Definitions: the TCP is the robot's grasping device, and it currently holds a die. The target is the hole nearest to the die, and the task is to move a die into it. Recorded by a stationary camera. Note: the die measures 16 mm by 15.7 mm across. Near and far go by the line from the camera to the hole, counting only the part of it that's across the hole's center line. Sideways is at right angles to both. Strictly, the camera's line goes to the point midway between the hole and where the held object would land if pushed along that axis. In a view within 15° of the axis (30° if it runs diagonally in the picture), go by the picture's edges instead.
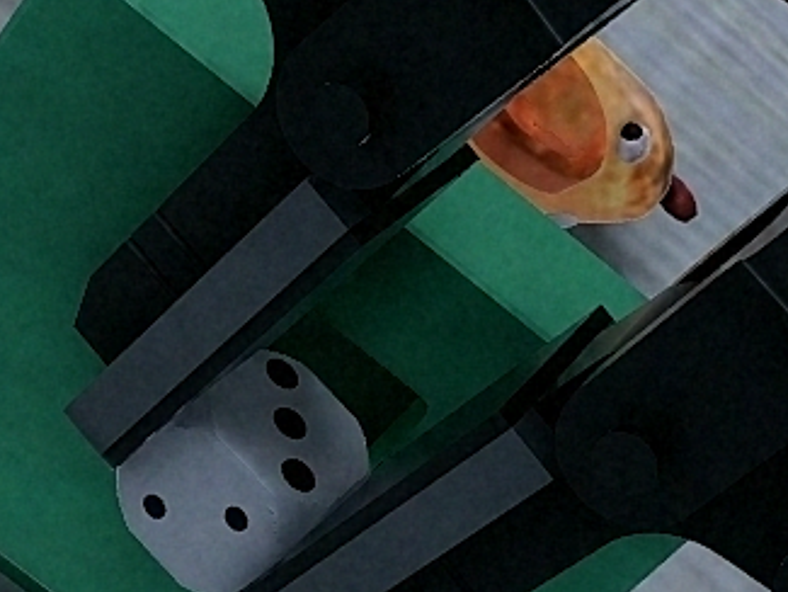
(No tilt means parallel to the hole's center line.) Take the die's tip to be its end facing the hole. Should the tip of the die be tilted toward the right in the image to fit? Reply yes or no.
no

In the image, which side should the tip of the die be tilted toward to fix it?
Left

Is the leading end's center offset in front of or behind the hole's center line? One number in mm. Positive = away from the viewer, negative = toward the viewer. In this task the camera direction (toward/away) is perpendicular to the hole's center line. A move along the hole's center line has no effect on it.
-4

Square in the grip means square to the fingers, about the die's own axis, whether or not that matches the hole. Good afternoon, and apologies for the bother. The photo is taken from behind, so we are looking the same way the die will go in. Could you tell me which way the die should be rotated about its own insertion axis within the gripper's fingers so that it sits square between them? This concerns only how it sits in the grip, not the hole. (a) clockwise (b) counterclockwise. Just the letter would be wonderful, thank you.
a

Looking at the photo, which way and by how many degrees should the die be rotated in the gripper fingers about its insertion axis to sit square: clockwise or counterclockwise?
clockwise, 7°

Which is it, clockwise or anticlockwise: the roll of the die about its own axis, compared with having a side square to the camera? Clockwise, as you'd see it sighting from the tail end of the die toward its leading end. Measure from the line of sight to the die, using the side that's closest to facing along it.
Anticlockwise

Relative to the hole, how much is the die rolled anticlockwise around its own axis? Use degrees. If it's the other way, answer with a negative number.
0

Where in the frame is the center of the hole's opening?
x=284, y=406

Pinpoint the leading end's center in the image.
x=289, y=437

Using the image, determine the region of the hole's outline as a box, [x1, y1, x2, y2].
[141, 267, 434, 536]

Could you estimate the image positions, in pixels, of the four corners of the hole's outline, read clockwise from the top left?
x=259, y=267, x=434, y=407, x=308, y=536, x=141, y=406

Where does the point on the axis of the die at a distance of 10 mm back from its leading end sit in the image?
x=232, y=483

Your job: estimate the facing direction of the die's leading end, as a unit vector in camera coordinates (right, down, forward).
[0.45, -0.32, 0.83]

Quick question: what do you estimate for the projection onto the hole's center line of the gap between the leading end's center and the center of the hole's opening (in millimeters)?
9
